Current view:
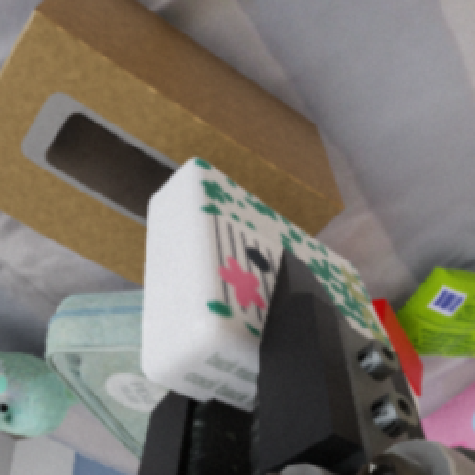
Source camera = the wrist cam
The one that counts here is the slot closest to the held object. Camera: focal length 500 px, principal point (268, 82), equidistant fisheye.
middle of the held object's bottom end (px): (259, 237)
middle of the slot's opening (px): (147, 189)
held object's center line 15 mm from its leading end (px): (269, 277)
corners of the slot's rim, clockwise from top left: (73, 108), (252, 214), (212, 254), (41, 159)
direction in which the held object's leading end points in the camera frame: [-0.16, -0.35, 0.92]
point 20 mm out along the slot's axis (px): (139, 237)
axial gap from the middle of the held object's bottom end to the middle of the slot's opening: 21.5 mm
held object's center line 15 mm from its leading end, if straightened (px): (264, 282)
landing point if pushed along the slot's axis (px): (253, 184)
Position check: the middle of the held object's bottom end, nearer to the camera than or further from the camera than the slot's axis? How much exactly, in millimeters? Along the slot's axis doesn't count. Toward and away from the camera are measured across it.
nearer, 3.0 mm
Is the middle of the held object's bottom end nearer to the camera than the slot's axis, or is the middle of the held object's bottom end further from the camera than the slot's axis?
nearer
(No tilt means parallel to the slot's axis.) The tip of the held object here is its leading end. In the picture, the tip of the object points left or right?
left
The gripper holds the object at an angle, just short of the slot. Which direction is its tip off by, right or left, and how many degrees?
Left, 3 degrees
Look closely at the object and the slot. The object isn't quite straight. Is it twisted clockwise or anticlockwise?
clockwise
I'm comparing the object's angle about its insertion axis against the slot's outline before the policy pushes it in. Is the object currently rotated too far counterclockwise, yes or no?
No.
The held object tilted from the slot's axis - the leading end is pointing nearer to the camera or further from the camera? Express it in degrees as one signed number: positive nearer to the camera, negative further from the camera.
-5
